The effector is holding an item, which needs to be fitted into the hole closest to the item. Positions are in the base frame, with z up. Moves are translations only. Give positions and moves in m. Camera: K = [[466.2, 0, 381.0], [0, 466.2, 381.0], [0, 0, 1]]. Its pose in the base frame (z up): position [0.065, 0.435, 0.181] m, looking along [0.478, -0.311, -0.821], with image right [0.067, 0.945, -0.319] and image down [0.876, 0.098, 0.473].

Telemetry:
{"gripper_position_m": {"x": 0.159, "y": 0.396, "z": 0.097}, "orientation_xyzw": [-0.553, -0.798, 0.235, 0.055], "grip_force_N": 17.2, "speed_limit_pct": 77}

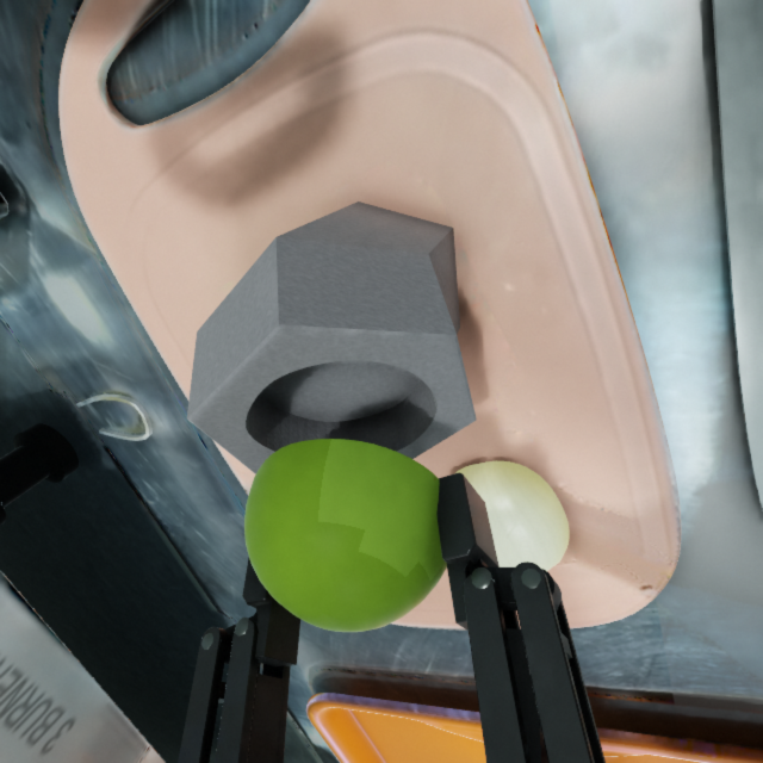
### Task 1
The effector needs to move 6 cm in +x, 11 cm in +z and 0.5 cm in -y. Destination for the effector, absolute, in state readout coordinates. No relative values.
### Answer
{"x": 0.219, "y": 0.391, "z": 0.207}

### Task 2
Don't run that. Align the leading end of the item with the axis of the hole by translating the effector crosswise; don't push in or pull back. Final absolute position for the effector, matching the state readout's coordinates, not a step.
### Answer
{"x": 0.157, "y": 0.397, "z": 0.098}
